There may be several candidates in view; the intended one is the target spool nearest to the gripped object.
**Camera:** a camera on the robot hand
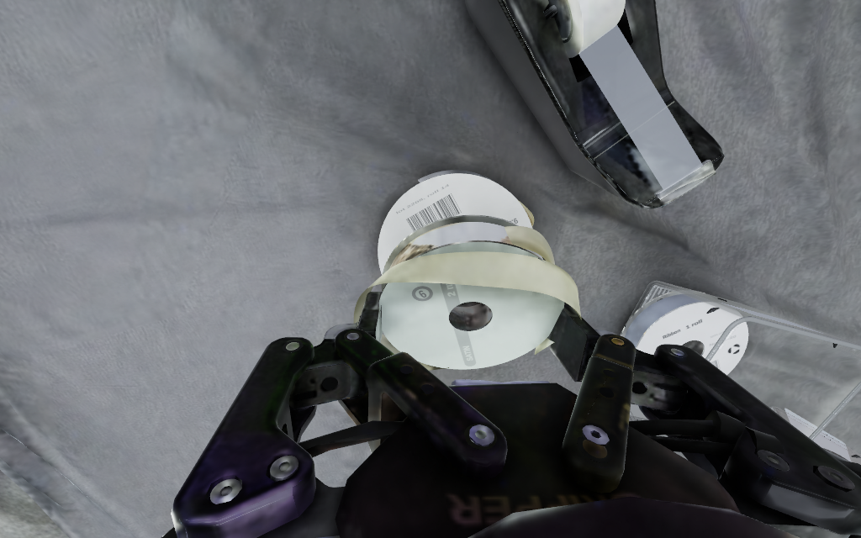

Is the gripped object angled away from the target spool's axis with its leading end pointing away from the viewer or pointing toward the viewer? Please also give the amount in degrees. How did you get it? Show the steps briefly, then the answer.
Leading end at [465, 287]
30 mm back along its center line: [473, 334]
If it were straight, that would be at [475, 317]
The difference has a component of 17.9 px away from the viewer
At about 2.04 px/mm, that's 17.9 / 2.04 = 8.8 mm
Its rear end leans asin(8.8 / 30) = 17° that way, so its leading end points toward the viewer
=> 17° toward
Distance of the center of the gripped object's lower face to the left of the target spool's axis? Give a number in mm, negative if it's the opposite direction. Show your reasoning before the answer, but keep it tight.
Leading end at [465, 287], target spool at [456, 255]
Gap along the axis ≈ 45.9 mm
Pushed straight on, it lands at [455, 256]
Its miss has a component of 1.4 px to the left
Scale that way ≈ 1.6 px/mm
Offset = 1.4 / 1.6 = 0.9 mm
=> 0.9
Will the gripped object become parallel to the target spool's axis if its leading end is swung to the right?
no
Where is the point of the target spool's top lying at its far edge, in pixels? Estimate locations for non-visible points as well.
[478, 321]
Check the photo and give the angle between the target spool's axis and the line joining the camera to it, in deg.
20
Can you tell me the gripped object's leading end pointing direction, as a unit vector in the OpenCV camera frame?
[-0.03, -0.64, 0.77]
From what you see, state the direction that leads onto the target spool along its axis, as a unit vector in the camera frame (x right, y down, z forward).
[-0.04, -0.37, 0.93]
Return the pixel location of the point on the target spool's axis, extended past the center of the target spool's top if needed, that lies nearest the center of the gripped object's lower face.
[467, 286]
